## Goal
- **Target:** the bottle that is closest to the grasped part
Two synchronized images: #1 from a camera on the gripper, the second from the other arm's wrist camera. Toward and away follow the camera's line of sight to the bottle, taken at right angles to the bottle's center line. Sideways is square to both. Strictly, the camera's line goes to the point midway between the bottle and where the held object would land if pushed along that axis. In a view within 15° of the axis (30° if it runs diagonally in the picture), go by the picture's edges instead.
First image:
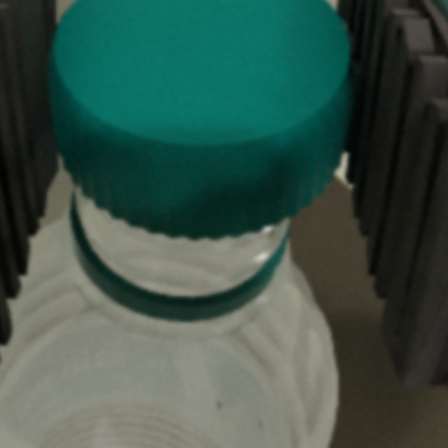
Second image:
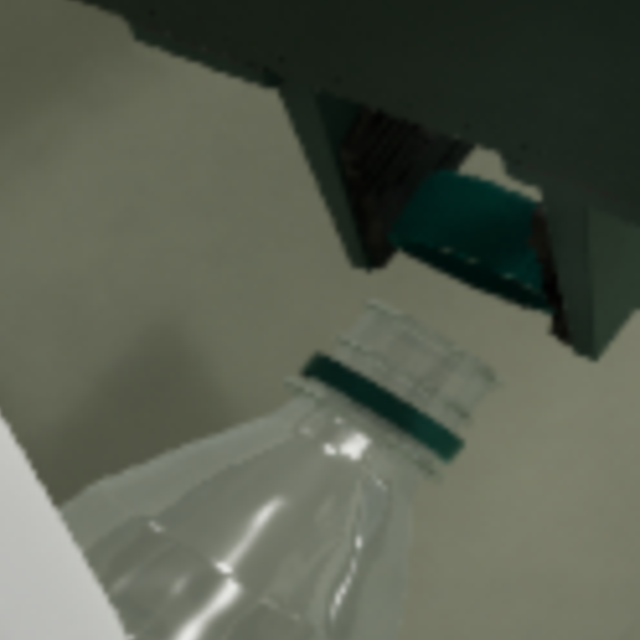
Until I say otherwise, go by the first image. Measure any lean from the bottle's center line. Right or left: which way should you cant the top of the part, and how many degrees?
Right, 7.0 degrees

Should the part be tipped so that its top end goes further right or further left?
right

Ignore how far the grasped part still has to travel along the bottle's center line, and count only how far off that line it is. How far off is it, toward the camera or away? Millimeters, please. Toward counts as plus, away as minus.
+5 mm

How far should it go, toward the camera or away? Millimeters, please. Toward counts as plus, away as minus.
-5 mm
